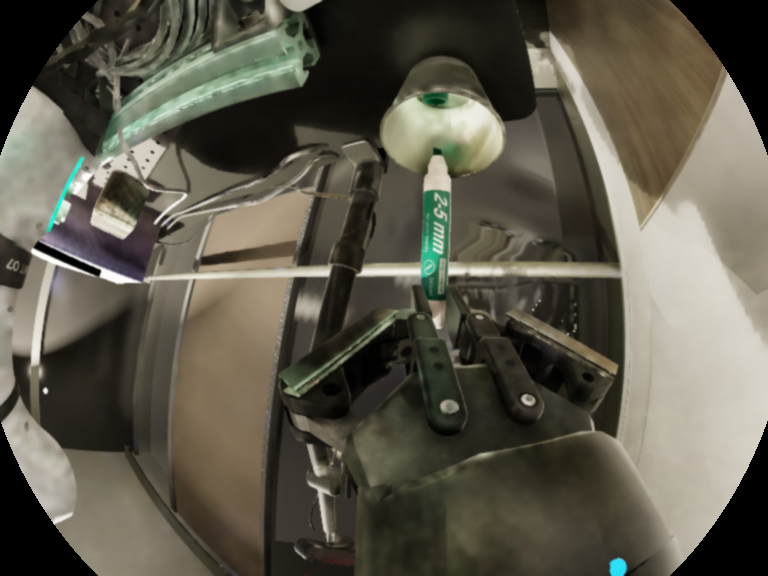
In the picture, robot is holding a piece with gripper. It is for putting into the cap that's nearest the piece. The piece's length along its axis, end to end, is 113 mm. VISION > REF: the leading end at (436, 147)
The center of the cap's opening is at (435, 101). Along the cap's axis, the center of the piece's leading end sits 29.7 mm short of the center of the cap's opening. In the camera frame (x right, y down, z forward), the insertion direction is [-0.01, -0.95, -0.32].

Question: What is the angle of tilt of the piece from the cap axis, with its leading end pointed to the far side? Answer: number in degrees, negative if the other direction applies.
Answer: 13
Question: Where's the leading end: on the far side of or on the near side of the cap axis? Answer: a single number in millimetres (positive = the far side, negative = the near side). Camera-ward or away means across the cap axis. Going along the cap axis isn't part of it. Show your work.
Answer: Leading end at (436, 147), cap at (435, 101)
Gap along the axis ≈ 29.7 mm
Pushed straight in, it lands at (435, 105)
Its miss has a component of 3.5 px to the far side
Scale that way ≈ 0.49 px/mm
Offset = 3.5 / 0.49 = 7.1 mm
Final answer: 7.1
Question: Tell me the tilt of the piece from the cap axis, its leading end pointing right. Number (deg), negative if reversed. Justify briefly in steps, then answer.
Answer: Leading end at (436, 147)
50 mm back along its center line: (435, 223)
If it were straight, that would be at (436, 224)
The difference has a component of 0.5 px left
At about 1.59 px/mm, that's 0.5 / 1.59 = 0.3 mm
Its back end leans asin(0.3 / 50) = 0° that way
Final answer: 0
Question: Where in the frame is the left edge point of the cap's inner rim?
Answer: (425, 101)
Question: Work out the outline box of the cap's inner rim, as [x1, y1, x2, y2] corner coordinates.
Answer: [425, 98, 445, 104]
